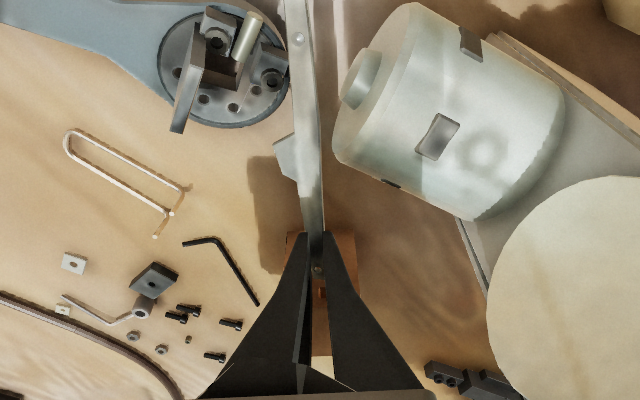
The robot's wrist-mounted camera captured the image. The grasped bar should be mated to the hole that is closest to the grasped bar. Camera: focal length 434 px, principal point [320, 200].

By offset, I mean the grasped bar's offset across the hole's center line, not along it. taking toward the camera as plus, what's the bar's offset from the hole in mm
-2 mm

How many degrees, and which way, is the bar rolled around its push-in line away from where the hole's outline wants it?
13° clockwise.

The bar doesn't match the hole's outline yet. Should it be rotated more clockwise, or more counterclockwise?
It should be rotated more counterclockwise.

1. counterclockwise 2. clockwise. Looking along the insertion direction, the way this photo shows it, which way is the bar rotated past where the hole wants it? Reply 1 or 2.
2

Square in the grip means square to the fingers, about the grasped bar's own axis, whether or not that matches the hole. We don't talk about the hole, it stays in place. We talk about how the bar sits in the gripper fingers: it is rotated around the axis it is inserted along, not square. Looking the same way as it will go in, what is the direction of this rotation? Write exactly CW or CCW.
CW

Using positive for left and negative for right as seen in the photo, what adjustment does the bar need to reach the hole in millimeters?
-4 mm

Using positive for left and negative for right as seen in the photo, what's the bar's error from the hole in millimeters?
+4 mm
